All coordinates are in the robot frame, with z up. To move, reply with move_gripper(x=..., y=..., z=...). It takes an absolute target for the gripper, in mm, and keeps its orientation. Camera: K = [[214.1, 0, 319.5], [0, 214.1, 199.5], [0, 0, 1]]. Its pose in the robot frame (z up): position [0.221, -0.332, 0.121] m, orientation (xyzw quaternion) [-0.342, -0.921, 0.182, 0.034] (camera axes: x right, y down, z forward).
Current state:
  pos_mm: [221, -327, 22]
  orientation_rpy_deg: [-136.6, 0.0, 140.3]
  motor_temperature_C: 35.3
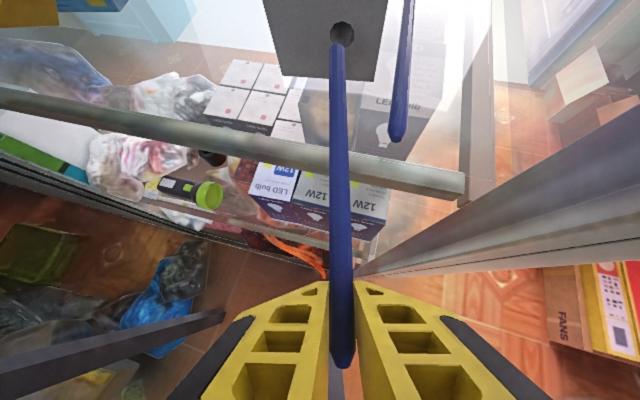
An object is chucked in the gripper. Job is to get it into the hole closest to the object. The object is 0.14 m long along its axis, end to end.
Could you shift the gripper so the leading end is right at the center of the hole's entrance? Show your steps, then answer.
Now at [221, -327, 22]
Move by [-15, -13, -5]
x: 221 - 15 = 206
y: -327 - 13 = -340
z: 22 - 5 = 17
Answer: move_gripper(x=206, y=-340, z=17)
